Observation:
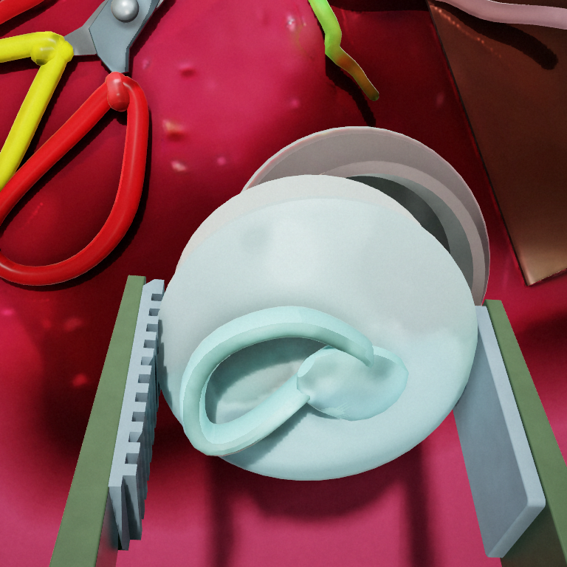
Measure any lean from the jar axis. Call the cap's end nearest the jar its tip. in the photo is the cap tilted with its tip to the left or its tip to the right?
left
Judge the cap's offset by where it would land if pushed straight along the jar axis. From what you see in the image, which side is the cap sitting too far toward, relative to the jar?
The left
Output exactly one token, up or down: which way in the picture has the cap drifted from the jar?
down
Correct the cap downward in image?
No
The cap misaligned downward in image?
Yes
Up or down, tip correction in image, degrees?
Down 18°
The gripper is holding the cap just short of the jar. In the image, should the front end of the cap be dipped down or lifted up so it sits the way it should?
down
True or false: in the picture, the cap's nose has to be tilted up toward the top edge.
False
